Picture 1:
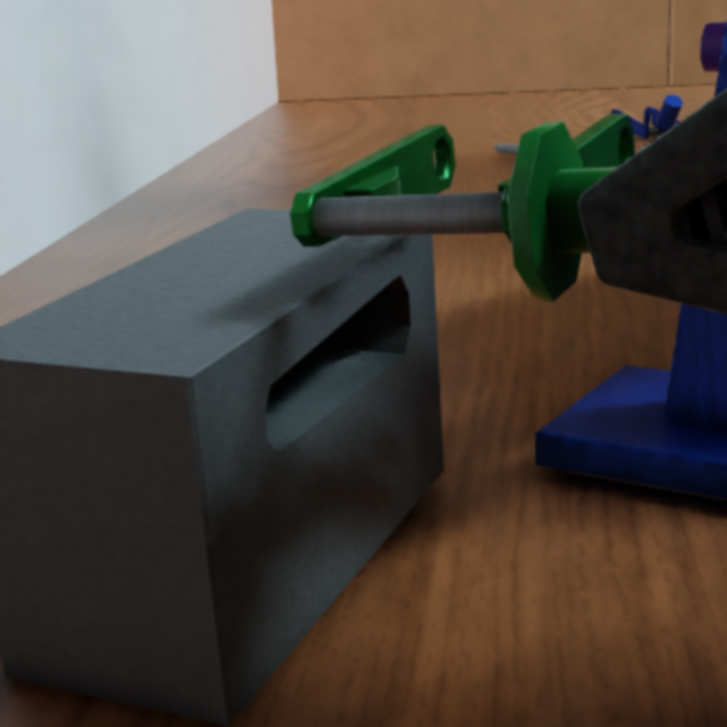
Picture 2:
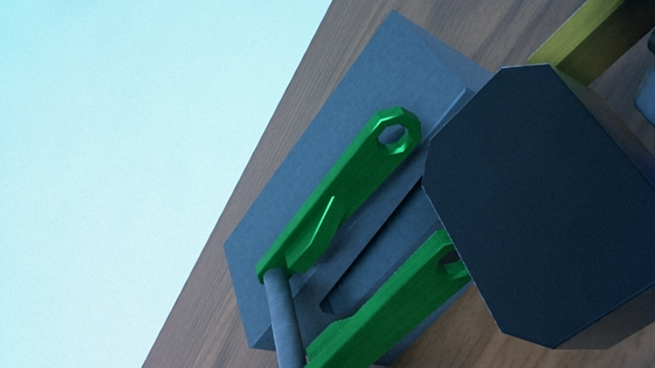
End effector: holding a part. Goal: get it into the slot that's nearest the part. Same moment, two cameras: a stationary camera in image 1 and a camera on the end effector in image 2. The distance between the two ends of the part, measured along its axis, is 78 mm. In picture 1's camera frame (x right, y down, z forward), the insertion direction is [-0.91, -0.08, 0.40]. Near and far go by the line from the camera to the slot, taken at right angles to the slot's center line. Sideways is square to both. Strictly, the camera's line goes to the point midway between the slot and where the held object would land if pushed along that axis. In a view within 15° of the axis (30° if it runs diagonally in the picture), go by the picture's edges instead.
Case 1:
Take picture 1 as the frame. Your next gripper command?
Swing the part's rear end 3 deg toward the bottom of the picture and 4 deg to the far side, pivoting on its leading end. Shift the part 36.3 mm toward the bottom of the picture. Then slide it straight in.
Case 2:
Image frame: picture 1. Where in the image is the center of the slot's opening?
(346, 360)
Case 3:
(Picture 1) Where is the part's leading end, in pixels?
(372, 184)
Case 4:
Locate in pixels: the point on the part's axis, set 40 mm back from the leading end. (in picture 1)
(560, 177)
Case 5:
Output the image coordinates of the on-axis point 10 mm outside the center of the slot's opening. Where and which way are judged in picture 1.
(390, 364)
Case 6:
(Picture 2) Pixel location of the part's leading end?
(329, 200)
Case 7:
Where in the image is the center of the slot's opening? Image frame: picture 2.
(392, 242)
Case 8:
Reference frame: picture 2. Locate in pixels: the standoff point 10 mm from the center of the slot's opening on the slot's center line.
(404, 264)
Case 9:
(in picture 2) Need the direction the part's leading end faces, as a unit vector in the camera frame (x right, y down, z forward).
[-0.22, -0.65, 0.73]
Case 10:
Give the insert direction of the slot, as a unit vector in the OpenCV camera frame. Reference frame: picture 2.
[-0.31, -0.63, 0.71]
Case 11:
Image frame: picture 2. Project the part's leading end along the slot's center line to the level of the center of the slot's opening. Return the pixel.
(324, 190)
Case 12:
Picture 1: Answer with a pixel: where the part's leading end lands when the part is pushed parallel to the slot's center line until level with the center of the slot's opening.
(353, 184)
